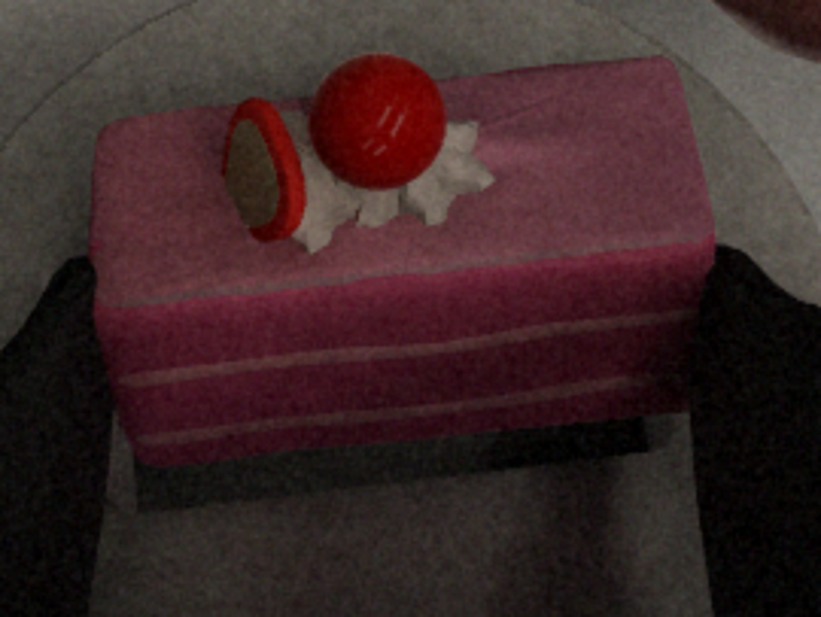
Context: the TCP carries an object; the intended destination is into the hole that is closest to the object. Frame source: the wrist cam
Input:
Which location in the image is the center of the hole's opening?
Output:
(379, 362)
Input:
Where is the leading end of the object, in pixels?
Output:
(406, 340)
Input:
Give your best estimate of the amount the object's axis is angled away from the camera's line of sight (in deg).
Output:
29.7°
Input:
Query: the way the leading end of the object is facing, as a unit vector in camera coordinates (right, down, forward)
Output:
[0.04, 0.65, 0.76]
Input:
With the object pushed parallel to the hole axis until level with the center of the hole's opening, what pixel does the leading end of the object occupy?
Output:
(407, 350)
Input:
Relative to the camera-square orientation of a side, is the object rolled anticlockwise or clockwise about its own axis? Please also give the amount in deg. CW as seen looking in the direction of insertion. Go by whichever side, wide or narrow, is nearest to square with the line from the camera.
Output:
Clockwise, 2.1°
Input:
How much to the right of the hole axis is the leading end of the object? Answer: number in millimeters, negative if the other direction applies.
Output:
3
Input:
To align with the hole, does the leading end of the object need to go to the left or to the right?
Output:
Left
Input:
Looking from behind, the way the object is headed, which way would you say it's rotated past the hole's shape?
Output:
Clockwise.
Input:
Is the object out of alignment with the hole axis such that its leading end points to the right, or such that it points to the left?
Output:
Right
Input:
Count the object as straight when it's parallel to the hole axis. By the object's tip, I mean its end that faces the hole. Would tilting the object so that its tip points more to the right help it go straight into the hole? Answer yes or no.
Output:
no
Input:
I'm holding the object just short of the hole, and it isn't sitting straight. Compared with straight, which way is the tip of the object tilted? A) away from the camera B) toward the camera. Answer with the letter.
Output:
B
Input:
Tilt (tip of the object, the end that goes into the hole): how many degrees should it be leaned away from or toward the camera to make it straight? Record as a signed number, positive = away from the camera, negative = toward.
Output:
11.3°
